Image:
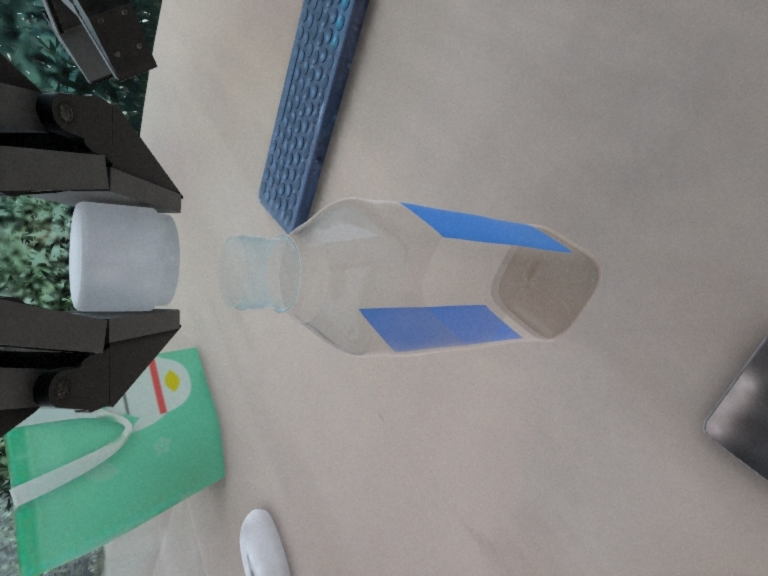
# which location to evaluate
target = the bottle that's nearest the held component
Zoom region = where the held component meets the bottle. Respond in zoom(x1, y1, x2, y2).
zoom(20, 100, 340, 420)
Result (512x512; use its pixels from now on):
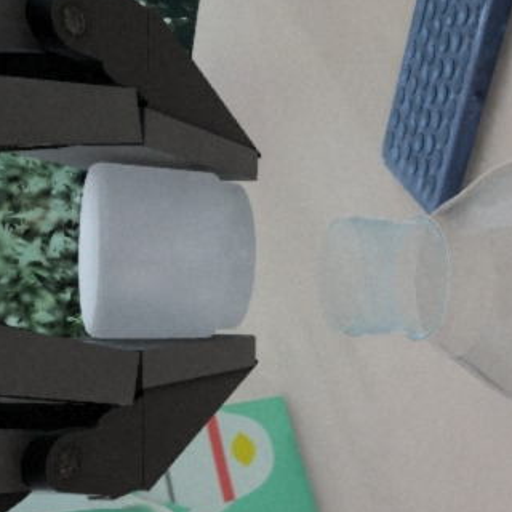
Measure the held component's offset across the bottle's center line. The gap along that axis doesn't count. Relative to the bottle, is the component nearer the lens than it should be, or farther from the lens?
Farther
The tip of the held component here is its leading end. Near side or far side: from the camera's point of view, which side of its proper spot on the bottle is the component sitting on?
Far side
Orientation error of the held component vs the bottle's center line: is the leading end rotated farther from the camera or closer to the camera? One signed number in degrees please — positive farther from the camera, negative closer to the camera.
0
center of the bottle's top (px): (348, 276)
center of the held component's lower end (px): (234, 256)
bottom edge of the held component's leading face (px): (232, 329)
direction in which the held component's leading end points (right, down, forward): [0.77, 0.01, 0.64]
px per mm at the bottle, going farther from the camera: 1.8
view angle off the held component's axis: 76°
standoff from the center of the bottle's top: 23 mm
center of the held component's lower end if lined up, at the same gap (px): (237, 273)
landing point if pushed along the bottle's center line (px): (345, 261)
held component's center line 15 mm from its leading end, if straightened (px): (148, 253)
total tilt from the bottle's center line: 0°
